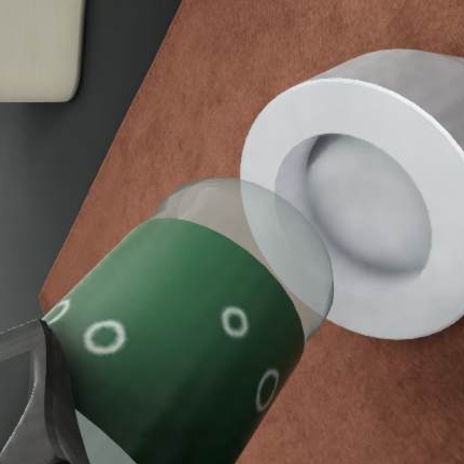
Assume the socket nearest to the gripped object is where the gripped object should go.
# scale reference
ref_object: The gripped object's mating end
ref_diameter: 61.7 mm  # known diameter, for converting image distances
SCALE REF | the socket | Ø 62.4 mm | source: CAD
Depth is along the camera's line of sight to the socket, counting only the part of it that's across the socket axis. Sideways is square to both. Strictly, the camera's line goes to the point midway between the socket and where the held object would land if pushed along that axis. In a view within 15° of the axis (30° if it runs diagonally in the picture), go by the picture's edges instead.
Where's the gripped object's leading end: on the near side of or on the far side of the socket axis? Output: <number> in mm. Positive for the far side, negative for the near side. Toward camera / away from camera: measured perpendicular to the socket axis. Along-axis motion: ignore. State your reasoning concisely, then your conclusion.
Leading end at (249, 250), socket at (344, 218)
Gap along the axis ≈ 41.6 mm
Pushed straight in, it lands at (326, 200)
Its miss has a component of 4.5 px to the far side
Scale that way ≈ 2.16 px/mm
Offset = 4.5 / 2.16 = 2.1 mm
Answer: 2.1
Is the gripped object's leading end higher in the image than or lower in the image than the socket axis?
higher
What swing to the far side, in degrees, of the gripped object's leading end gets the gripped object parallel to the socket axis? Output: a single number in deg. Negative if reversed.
-1
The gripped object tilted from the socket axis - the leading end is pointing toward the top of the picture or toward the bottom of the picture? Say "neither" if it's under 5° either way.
up
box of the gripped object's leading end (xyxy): [176, 174, 334, 317]
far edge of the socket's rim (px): (293, 251)
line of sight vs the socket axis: 43°
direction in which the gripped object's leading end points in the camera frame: [0.58, -0.61, 0.53]
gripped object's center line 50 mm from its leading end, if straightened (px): (132, 327)
